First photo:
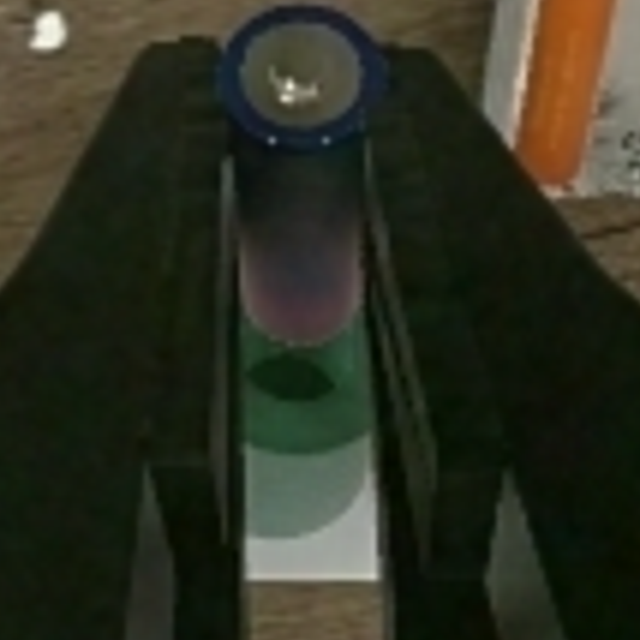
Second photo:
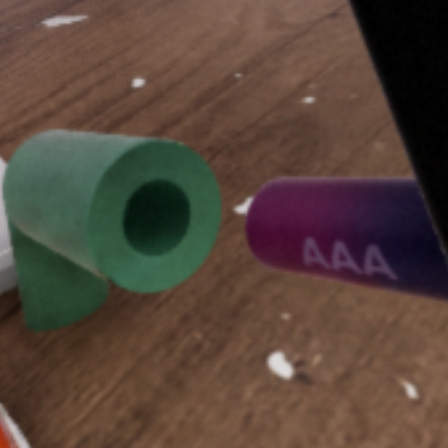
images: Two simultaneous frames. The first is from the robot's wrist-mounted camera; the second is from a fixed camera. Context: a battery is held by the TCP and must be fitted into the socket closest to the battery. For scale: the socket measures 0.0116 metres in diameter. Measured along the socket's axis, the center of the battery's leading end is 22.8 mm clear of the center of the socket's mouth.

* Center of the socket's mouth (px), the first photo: (295, 349)
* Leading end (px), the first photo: (301, 292)
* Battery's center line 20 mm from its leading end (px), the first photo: (301, 211)
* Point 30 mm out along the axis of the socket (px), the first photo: (320, 223)
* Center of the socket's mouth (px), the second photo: (157, 218)
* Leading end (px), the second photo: (276, 224)
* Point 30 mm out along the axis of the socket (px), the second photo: (329, 271)
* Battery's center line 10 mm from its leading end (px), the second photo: (361, 231)
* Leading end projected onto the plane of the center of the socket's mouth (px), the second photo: (158, 194)
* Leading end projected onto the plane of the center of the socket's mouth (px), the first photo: (285, 379)
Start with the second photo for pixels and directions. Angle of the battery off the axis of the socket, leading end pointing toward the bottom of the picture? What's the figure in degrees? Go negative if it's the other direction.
+6.8
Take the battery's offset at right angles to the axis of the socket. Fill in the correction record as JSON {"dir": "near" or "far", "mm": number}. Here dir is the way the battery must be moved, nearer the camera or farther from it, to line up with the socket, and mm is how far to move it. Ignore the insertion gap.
{"dir": "far", "mm": 1}
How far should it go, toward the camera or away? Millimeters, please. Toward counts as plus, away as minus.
-1 mm
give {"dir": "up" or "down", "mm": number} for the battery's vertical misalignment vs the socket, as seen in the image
{"dir": "up", "mm": 3}
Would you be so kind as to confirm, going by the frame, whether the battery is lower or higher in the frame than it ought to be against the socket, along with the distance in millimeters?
Higher, 3 mm
